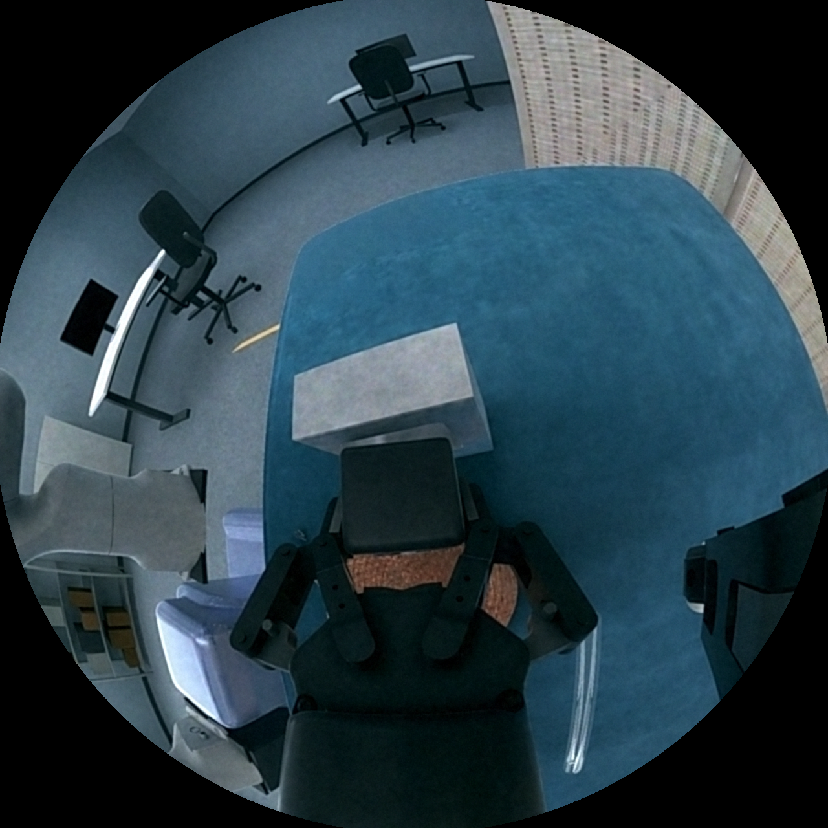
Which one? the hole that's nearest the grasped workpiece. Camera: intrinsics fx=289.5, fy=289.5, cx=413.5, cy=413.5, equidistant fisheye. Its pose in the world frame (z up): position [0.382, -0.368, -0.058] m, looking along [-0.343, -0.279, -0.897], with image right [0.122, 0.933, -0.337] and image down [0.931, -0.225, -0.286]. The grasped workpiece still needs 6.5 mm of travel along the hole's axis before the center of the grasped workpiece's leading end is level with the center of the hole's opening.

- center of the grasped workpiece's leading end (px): (400, 458)
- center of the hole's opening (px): (407, 446)
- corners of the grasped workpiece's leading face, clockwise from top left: (340, 445), (446, 431), (443, 466), (367, 476)
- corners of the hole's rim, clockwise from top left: (335, 444), (441, 421), (464, 447), (386, 462)
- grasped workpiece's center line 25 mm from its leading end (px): (404, 499)
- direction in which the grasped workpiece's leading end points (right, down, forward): [-0.12, -0.89, 0.45]
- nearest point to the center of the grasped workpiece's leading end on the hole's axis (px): (409, 457)
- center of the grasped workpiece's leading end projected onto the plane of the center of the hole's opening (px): (399, 447)
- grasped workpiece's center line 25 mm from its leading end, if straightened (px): (405, 499)
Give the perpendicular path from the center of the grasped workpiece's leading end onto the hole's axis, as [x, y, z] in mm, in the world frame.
[0.0, 5.1, -2.0]
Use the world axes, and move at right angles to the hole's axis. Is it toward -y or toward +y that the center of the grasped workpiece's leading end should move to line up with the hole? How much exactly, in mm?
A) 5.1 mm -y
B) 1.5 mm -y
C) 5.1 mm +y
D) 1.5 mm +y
C
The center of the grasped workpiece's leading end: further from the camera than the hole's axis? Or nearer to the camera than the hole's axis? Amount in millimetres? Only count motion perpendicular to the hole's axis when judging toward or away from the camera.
Can't tell exactly from this view: probably between 3.0 mm nearer and 8.0 mm further. A closer look or another angle would help.
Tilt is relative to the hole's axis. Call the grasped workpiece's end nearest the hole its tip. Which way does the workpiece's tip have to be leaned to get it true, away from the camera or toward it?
Toward
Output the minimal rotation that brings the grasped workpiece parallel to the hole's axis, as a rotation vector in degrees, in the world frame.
[0, 6, -2]
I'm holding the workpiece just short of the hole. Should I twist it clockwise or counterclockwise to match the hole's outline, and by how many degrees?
Counterclockwise, 16 degrees.
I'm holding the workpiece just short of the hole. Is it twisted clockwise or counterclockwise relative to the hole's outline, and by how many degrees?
Clockwise, 16 degrees.
